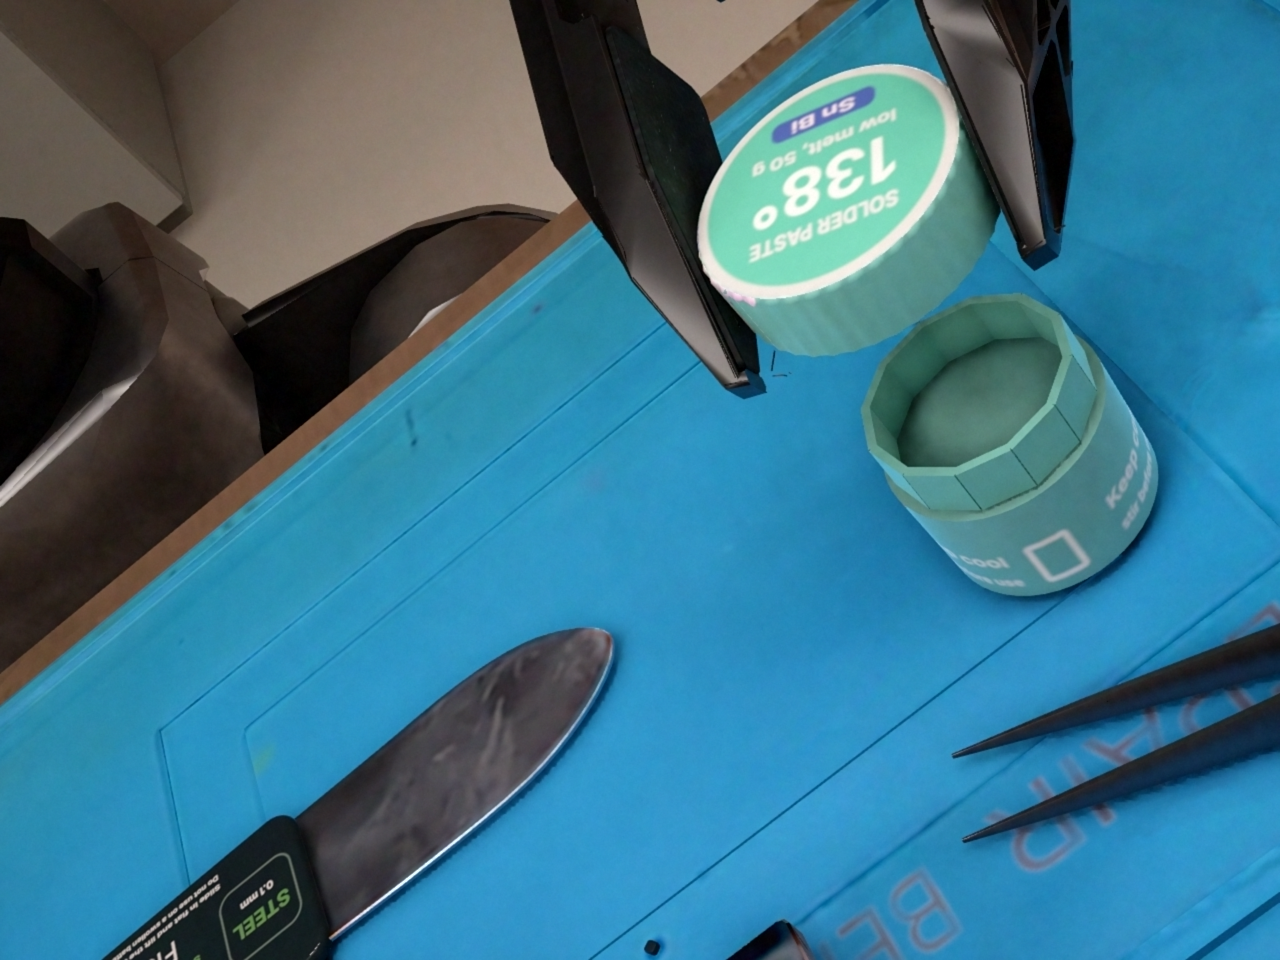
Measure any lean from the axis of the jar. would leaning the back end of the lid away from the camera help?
yes
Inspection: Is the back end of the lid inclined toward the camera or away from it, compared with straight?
The back end is inclined 2° toward the camera.
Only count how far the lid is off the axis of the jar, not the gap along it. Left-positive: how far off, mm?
-1 mm
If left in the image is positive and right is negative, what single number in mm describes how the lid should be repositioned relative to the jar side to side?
+1 mm
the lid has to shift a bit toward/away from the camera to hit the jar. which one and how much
away, 2 mm
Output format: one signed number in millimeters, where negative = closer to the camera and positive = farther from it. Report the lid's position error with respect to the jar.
-2
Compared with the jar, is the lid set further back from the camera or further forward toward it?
Further forward
